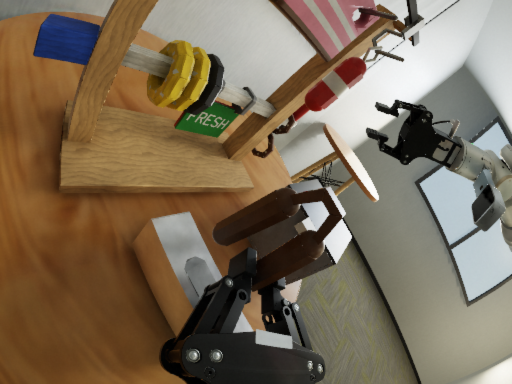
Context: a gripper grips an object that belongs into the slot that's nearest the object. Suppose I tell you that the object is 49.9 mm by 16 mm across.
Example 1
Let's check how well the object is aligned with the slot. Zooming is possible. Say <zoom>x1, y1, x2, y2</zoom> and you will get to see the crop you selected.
<zoom>100, 144, 340, 384</zoom>
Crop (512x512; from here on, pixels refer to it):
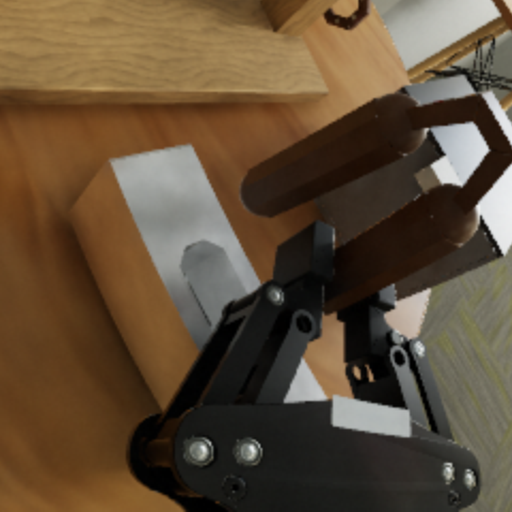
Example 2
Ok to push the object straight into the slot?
Not yet. Move the object 14.4 mm toward the bottom of the picture and 21.0 mm nearer to the camera. Then push it straight in.
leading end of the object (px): (275, 249)
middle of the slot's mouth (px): (235, 320)
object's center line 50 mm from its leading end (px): (400, 182)
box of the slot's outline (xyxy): [181, 239, 287, 400]
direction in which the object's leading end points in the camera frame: [-0.70, 0.51, 0.50]
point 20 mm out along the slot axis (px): (276, 304)
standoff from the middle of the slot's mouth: 6.8 mm
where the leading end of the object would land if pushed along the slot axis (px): (262, 256)
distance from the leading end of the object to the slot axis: 25.5 mm
